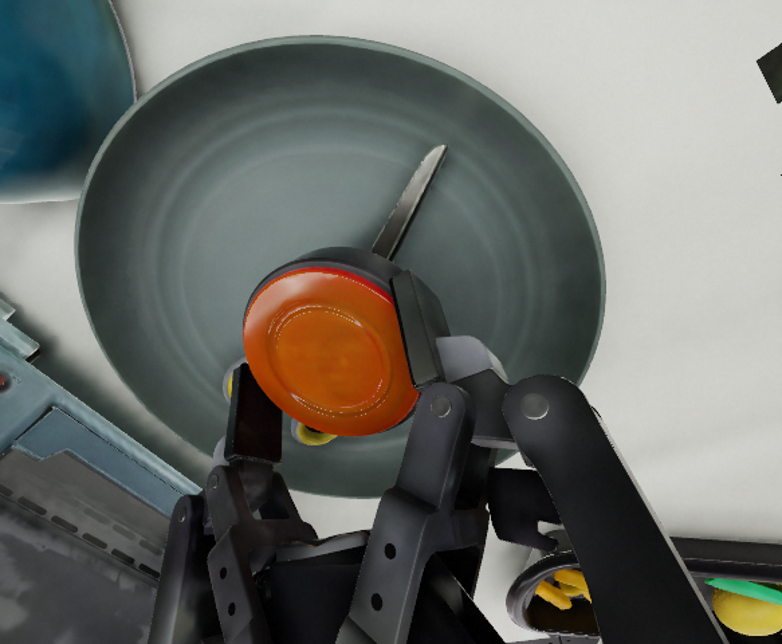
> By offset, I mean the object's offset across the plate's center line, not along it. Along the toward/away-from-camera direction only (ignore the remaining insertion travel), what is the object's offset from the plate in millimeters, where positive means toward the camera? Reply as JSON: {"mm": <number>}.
{"mm": 27.8}

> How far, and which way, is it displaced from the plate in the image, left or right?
7.4 mm right

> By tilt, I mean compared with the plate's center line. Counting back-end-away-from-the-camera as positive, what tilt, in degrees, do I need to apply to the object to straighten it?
4.4 degrees

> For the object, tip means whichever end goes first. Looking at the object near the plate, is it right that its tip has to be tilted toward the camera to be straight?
Yes

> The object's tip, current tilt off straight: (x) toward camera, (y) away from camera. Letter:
y

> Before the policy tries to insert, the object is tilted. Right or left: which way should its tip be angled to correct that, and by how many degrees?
Left, 12.8 degrees

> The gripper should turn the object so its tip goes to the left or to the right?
So the tip goes to the left.
